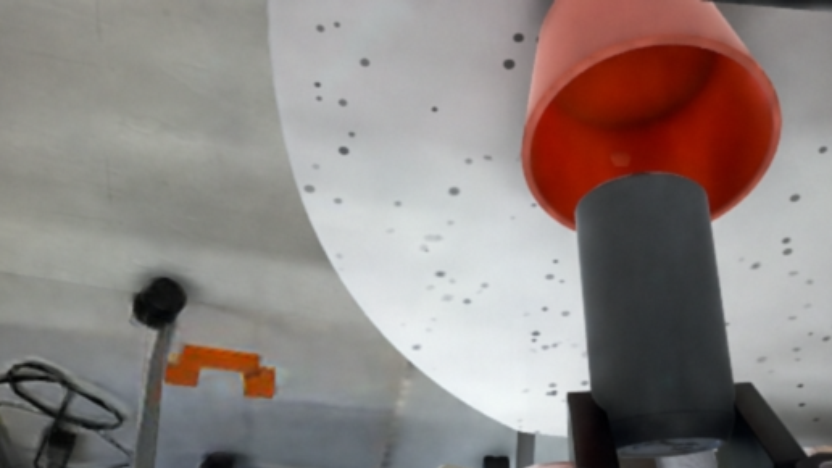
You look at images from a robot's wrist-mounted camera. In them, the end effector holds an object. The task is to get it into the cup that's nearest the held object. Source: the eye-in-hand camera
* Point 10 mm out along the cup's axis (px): x=658, y=184
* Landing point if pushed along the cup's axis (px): x=630, y=156
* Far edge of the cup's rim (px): x=668, y=234
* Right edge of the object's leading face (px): x=704, y=188

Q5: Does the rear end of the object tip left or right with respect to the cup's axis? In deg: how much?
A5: 5.1° left

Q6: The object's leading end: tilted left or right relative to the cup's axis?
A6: Right

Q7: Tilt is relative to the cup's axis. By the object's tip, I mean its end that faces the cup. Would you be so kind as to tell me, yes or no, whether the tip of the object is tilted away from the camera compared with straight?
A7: No
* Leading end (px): x=639, y=198
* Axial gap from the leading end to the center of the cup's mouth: 13.6 mm
